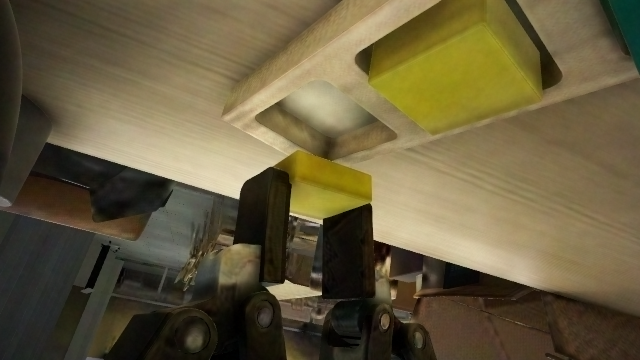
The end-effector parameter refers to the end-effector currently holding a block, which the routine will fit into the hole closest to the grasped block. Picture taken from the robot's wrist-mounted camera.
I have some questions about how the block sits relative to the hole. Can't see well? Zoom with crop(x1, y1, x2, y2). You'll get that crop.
crop(180, 10, 440, 270)
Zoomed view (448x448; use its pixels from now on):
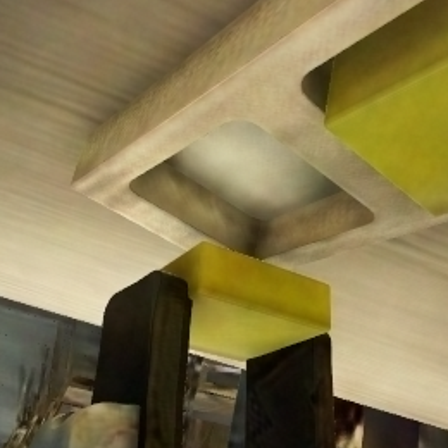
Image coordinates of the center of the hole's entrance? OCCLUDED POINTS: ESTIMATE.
(249, 202)
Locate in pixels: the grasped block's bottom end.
(227, 285)
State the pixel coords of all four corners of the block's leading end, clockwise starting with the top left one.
(127, 288), (202, 237), (332, 283), (245, 321)
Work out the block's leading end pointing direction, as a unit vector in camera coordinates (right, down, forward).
[0.04, -0.92, 0.38]
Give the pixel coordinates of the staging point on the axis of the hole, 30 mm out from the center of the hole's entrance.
(221, 335)
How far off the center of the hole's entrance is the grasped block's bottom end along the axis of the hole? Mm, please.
14.5 mm
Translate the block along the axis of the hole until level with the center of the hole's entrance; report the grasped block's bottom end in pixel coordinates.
(239, 228)
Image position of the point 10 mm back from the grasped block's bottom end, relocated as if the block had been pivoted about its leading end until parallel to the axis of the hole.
(218, 328)
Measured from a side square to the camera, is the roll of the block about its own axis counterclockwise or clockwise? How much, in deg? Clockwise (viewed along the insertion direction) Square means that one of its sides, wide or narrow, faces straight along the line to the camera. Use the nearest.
Clockwise, 32.8°
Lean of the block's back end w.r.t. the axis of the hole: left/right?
Right
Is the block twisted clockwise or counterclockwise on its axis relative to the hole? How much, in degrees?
Counterclockwise, 6.3°
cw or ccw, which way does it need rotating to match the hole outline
cw
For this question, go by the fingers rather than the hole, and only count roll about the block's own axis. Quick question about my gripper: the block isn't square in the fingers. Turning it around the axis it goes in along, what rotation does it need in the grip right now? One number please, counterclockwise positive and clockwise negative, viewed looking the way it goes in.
-5.3°
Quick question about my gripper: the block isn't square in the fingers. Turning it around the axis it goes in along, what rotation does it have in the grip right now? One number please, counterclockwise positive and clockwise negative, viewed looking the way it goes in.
5.3°
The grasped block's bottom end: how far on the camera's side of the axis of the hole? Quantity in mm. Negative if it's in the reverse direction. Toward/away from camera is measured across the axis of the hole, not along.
-11.8
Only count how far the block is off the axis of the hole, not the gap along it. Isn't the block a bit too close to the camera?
No
